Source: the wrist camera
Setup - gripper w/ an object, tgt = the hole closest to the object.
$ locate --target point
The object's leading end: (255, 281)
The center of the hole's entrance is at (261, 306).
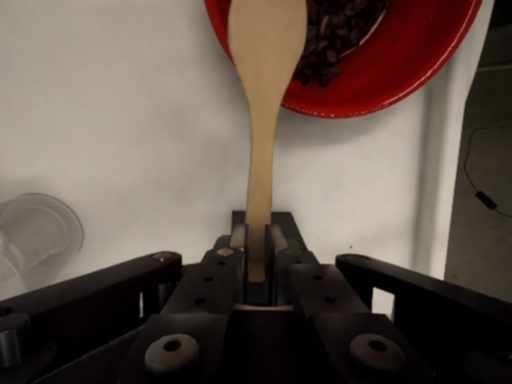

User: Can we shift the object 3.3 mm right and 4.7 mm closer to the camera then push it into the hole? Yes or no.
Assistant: No. Roll the object 4° counterclockwise, as seen from its tail end. Then make that move, and slide it straight in.
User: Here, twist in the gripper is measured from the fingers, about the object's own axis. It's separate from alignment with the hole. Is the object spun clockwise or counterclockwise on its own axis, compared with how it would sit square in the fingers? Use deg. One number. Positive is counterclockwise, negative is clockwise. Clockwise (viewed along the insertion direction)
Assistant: -1
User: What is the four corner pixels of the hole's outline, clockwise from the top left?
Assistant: (247, 303), (274, 303), (275, 309), (247, 309)
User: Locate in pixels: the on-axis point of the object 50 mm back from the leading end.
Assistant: (260, 182)
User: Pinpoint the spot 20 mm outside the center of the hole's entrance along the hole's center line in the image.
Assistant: (263, 270)
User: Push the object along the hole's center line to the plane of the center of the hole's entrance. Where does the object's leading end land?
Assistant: (254, 299)
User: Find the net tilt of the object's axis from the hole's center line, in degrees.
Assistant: 1°
